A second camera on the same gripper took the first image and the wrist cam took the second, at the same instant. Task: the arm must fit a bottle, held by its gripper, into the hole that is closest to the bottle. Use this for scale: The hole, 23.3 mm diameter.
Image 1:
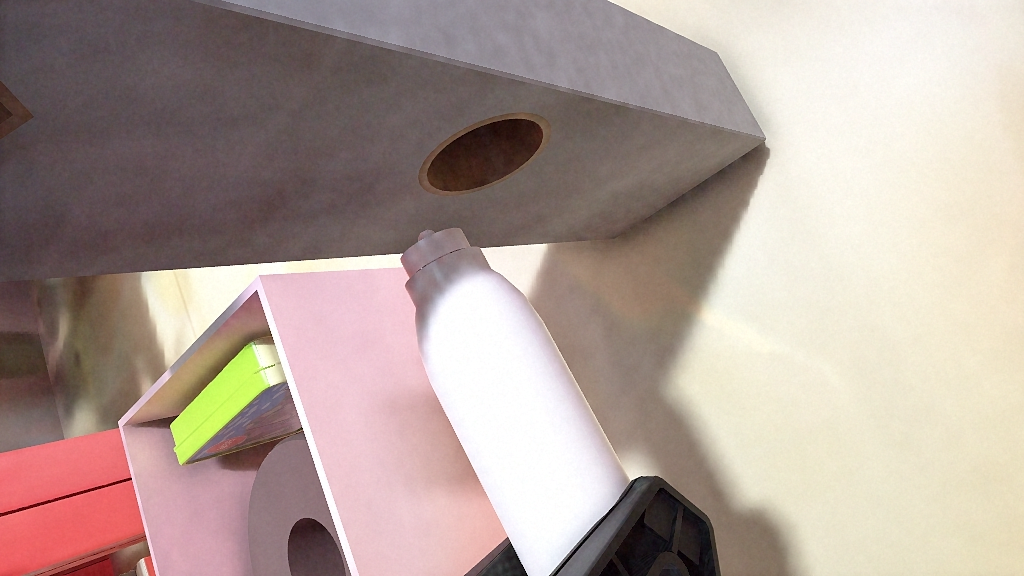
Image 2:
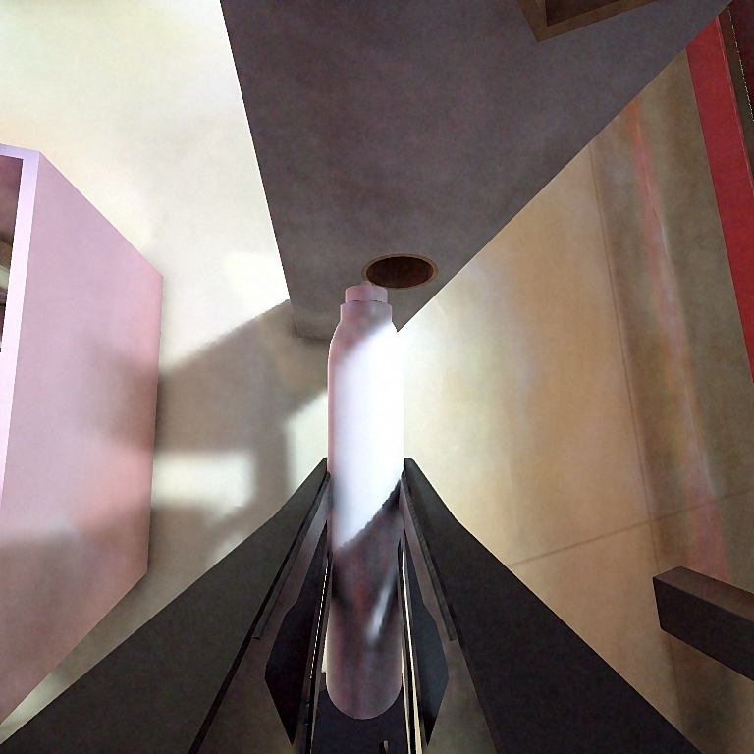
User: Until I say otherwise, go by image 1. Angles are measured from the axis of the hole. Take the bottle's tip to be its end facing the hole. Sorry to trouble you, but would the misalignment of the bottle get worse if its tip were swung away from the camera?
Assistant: No
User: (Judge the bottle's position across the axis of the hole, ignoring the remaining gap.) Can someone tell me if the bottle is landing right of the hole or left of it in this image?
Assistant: It's landing left of it.
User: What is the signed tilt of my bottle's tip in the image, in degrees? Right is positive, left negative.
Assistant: -6°
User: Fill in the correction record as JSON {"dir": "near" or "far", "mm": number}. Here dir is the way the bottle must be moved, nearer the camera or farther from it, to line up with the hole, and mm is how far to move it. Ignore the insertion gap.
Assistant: {"dir": "near", "mm": 2.2}
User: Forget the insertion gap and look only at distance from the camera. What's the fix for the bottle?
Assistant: Move it toward the camera.
